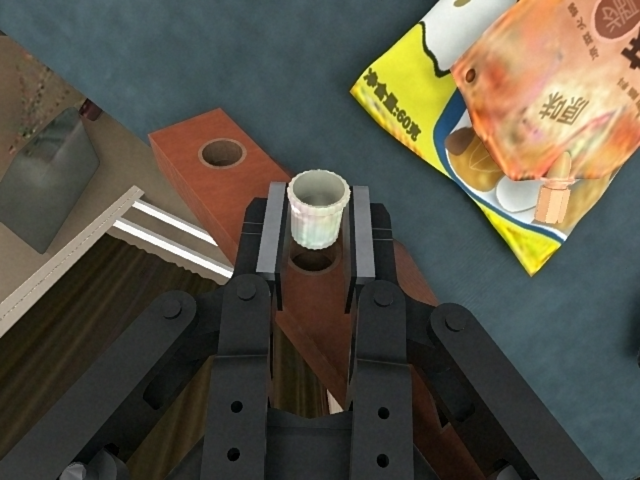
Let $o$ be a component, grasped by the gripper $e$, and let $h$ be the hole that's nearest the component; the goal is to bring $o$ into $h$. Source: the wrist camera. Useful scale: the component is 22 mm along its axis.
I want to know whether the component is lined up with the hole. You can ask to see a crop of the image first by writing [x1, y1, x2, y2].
[240, 160, 380, 300]
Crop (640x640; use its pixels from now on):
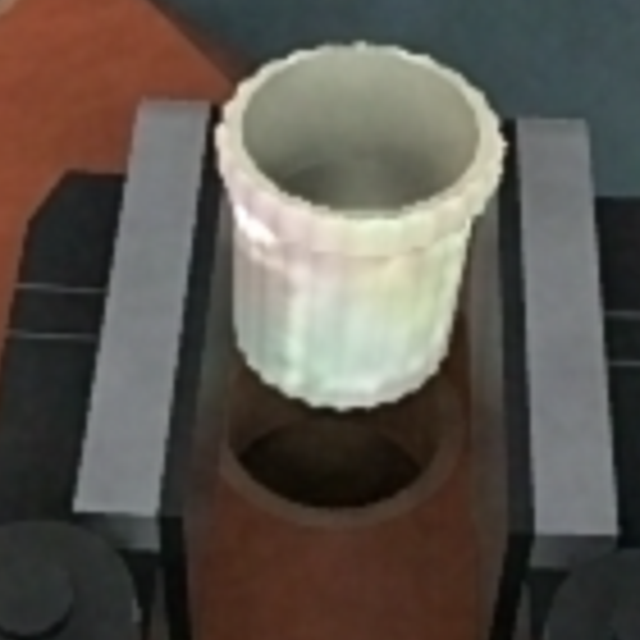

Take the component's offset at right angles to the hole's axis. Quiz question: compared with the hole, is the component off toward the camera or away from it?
Toward it

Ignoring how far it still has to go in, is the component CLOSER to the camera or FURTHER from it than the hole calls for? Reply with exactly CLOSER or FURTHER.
CLOSER

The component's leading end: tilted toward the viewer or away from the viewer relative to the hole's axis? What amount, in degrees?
4° toward

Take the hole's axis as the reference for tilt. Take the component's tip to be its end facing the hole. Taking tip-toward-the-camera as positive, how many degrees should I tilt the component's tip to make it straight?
-4 degrees

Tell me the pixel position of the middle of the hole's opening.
[332, 419]

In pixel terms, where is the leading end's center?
[341, 341]

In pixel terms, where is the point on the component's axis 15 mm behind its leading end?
[347, 200]

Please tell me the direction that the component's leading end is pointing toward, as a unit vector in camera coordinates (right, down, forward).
[-0.04, 0.66, 0.75]

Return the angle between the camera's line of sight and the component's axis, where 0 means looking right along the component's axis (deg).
42

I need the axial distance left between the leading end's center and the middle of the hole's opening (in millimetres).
12.5

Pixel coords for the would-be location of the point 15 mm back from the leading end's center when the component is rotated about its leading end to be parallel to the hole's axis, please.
[348, 209]

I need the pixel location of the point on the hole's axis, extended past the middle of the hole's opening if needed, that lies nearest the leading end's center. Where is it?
[337, 324]

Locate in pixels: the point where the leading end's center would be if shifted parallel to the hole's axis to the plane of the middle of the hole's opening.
[335, 435]
